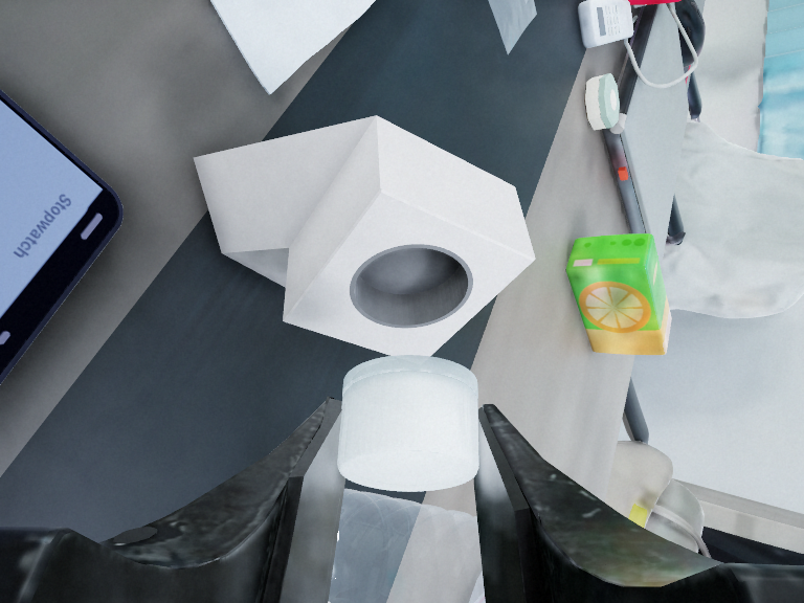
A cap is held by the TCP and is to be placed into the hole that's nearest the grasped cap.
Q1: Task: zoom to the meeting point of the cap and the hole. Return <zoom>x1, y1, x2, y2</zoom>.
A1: <zoom>150, 160, 520, 530</zoom>
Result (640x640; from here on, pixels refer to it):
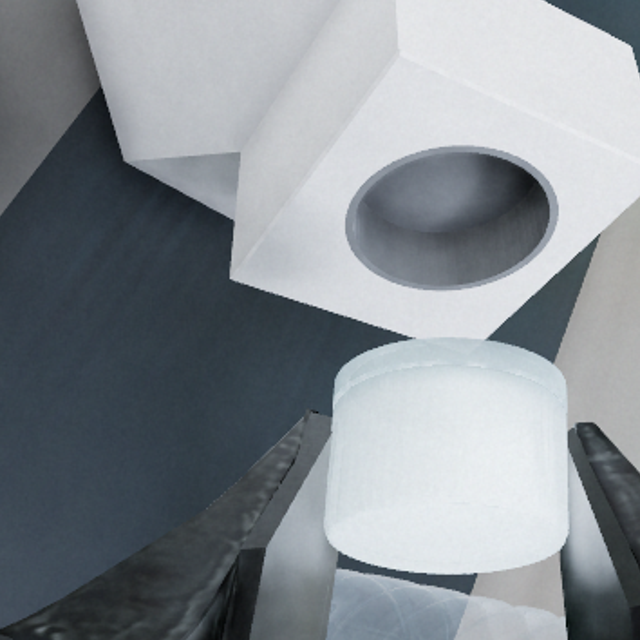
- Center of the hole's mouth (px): (451, 223)
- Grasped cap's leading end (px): (449, 391)
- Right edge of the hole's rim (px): (551, 215)
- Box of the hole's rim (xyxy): [353, 152, 549, 285]
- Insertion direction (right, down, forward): [-0.06, -0.76, 0.65]
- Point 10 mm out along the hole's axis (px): (456, 270)
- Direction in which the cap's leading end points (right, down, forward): [0.03, -0.85, 0.53]
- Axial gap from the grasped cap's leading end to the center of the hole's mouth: 36.6 mm
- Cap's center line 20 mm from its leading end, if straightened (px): (460, 527)
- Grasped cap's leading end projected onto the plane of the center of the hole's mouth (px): (434, 196)

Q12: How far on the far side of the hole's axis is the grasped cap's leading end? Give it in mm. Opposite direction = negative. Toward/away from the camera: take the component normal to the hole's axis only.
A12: -6.9

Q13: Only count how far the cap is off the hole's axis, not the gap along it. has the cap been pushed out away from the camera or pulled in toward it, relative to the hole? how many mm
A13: pulled in toward the camera, 6.9 mm

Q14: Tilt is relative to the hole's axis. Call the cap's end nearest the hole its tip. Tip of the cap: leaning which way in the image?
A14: Right

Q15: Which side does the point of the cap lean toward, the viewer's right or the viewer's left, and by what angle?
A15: The viewer's right, 5°

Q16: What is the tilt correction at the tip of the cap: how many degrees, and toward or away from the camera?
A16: 8° away from the camera

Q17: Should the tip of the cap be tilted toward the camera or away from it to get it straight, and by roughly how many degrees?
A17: Away from the camera, 8°
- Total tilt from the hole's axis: 10 degrees
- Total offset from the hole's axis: 7.3 mm
